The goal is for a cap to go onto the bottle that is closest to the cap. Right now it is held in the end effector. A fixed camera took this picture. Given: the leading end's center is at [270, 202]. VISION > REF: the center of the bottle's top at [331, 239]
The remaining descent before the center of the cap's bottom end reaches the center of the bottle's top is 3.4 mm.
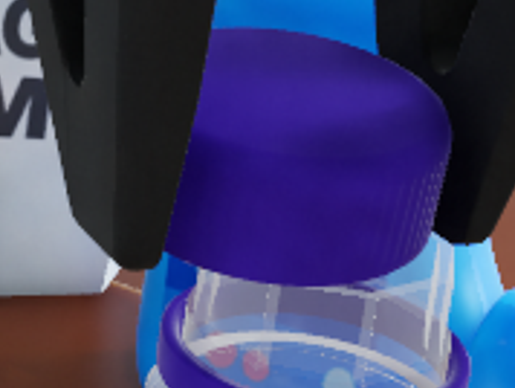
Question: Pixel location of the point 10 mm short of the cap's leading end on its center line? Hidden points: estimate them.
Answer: [287, 102]

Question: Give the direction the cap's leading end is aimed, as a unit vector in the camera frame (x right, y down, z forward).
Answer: [-0.16, 0.94, 0.30]

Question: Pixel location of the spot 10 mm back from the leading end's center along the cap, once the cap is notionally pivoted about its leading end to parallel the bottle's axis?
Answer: [286, 97]

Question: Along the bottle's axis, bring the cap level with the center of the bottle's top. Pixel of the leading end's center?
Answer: [265, 236]

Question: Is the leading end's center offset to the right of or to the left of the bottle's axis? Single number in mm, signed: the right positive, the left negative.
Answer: -6.0

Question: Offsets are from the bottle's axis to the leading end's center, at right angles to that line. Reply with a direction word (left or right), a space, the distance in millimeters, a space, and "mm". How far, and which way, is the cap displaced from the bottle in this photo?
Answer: left 6.0 mm

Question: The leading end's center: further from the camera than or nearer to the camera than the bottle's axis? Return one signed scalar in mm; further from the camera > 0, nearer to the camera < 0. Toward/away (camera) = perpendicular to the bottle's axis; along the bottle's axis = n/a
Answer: -1.8

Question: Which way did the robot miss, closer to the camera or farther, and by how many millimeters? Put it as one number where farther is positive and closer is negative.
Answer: -1.8 mm

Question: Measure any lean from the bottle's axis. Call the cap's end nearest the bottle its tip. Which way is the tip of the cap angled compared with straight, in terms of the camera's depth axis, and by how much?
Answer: Away from the camera, 7°

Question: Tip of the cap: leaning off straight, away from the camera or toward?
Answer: Away

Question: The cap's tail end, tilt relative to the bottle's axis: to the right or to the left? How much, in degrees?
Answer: 1° right
